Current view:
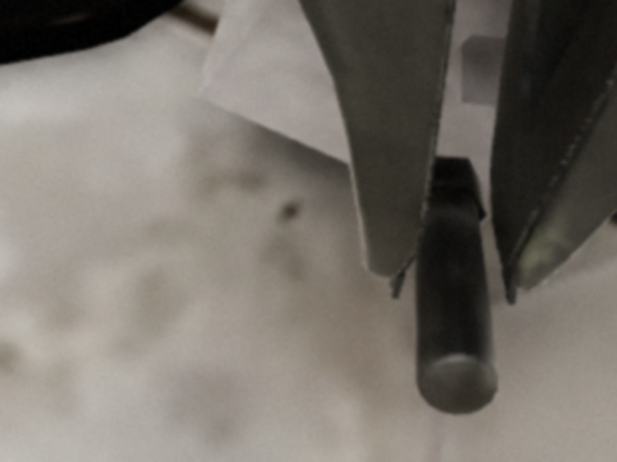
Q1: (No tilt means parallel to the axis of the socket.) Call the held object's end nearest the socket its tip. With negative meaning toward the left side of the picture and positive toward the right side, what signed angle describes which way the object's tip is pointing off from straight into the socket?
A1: -4°
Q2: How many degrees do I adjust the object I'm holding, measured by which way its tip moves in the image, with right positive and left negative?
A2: 4°
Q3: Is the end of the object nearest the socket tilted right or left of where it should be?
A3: left
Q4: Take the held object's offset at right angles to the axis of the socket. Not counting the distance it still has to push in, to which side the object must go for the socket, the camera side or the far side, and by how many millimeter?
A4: To the camera side, 3.2 mm.
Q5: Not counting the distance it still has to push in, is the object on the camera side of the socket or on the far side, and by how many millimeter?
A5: On the far side, 3.2 mm.
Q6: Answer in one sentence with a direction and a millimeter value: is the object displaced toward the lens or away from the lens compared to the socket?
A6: It is displaced 3.2 mm away from the lens.
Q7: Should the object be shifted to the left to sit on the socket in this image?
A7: No
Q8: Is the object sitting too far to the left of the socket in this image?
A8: Yes
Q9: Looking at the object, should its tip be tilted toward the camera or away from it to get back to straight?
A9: toward
